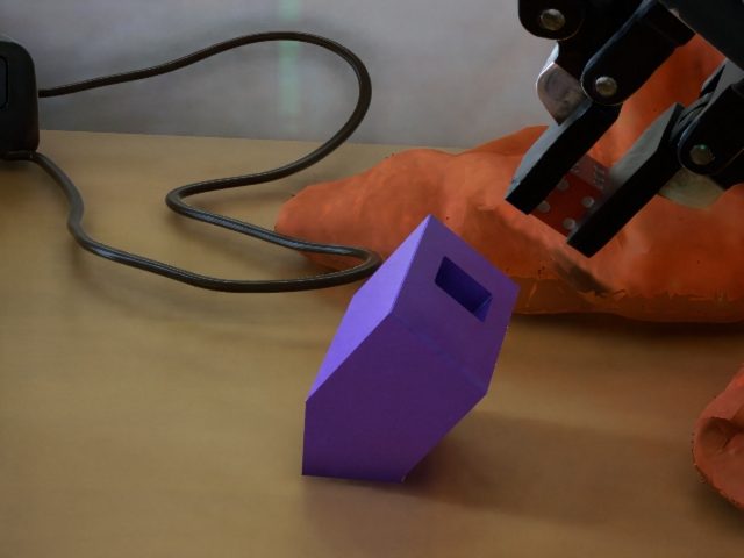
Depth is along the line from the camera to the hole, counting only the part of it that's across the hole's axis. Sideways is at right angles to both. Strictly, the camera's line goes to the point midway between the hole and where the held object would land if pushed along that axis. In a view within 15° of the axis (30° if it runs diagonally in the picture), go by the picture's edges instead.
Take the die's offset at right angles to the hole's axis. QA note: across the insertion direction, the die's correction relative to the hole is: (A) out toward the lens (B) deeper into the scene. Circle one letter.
A
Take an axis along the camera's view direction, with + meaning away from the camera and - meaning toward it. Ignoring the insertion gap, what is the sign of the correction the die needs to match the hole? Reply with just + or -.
-
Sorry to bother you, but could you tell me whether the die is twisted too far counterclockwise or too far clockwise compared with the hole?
Counterclockwise
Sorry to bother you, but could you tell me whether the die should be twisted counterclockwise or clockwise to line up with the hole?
Clockwise
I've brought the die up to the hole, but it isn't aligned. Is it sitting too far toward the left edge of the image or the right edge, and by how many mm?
The right edge, 2.0 mm
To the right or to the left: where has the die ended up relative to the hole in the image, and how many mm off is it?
To the right, 2.0 mm
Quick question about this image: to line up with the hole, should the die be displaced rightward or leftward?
It should be displaced leftward.
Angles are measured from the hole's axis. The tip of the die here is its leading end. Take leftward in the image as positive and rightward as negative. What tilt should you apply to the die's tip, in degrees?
3°
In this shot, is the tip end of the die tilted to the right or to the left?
It's tilted to the right.
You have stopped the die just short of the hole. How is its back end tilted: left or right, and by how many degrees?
Left, 3°
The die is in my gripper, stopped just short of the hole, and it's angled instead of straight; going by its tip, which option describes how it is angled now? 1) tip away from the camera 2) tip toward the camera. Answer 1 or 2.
1
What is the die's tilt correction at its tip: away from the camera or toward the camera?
The tip needs 2° toward the camera.
